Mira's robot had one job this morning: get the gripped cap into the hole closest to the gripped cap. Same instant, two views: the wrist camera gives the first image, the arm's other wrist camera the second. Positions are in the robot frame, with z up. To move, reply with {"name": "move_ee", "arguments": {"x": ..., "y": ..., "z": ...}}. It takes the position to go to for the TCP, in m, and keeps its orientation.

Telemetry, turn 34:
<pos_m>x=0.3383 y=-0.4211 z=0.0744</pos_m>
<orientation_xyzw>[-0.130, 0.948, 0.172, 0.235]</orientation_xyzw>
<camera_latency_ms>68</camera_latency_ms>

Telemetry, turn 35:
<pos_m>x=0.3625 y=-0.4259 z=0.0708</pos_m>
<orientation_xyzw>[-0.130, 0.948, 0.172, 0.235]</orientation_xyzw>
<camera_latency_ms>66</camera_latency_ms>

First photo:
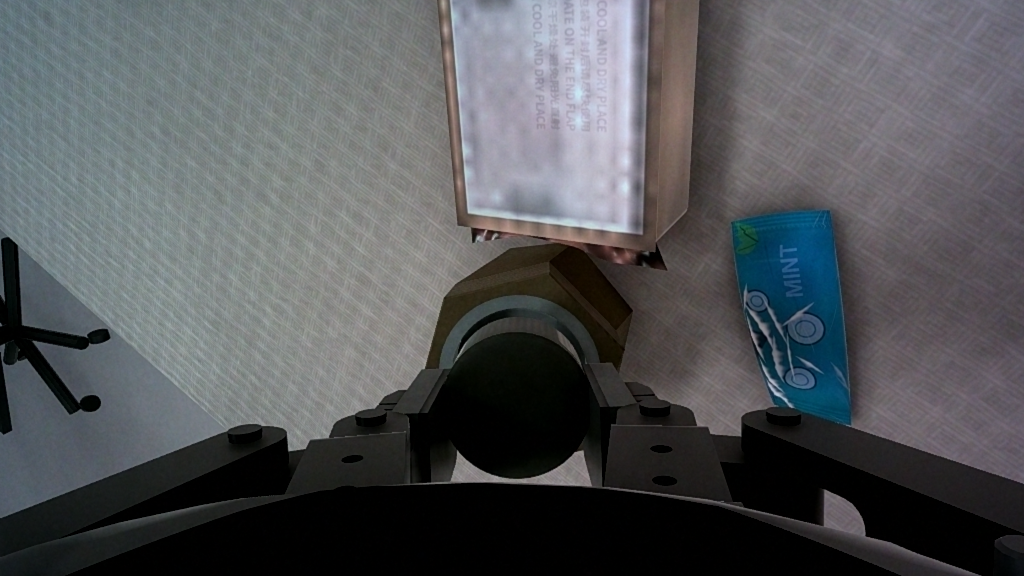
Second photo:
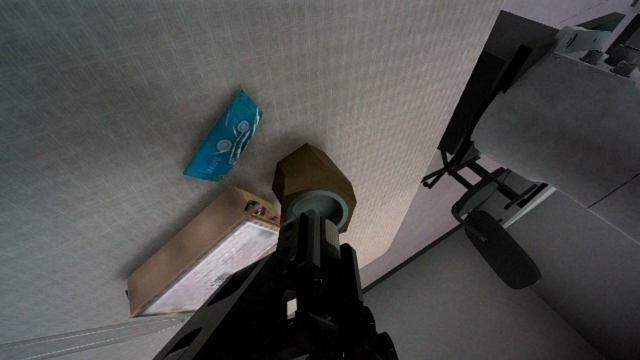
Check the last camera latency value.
66 ms

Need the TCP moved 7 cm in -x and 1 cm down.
{"name": "move_ee", "arguments": {"x": 0.2925, "y": -0.4259, "z": 0.0608}}

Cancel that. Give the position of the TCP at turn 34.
x=0.3383 y=-0.4211 z=0.0744
